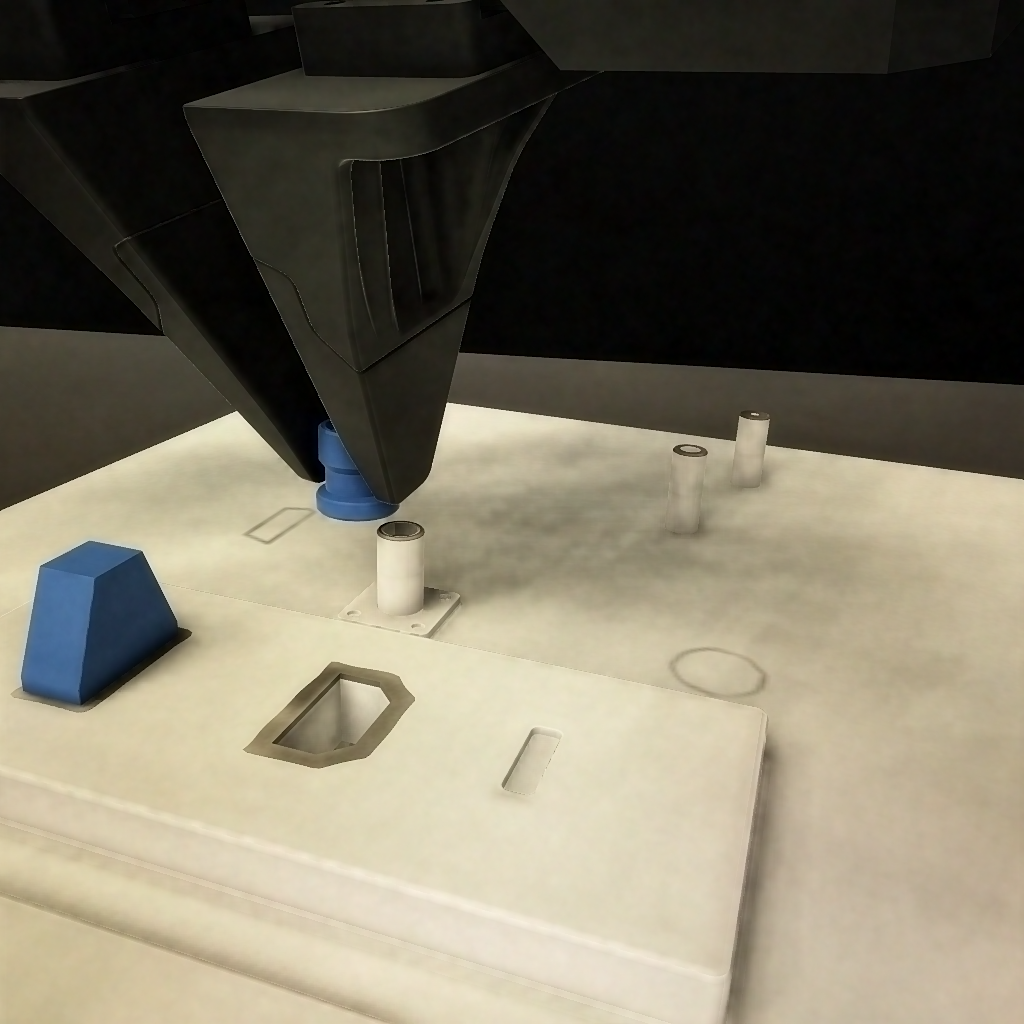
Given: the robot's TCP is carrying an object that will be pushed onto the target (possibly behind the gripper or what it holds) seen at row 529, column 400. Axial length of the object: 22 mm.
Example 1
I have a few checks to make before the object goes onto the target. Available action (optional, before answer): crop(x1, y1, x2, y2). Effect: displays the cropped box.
crop(230, 430, 450, 650)
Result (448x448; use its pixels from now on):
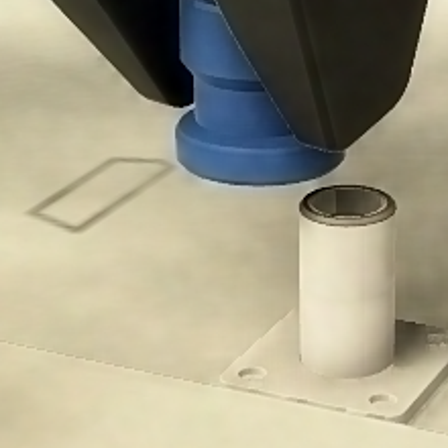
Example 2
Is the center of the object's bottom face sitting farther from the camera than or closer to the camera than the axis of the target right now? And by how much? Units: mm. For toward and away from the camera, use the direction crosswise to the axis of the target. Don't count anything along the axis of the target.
2.3 mm farther
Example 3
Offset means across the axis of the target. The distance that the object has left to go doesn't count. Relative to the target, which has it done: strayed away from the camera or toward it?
away
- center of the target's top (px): (347,201)
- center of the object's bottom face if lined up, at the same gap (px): (347,168)
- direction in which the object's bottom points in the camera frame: [-0.05, 0.94, 0.34]
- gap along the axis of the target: 3.1 mm
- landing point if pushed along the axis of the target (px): (261,192)
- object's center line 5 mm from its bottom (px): (260,103)
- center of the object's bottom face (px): (261,158)
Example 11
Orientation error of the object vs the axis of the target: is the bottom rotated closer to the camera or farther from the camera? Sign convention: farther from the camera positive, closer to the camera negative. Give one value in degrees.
-2
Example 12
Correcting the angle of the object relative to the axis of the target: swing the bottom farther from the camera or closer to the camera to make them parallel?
farther
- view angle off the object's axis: 70°
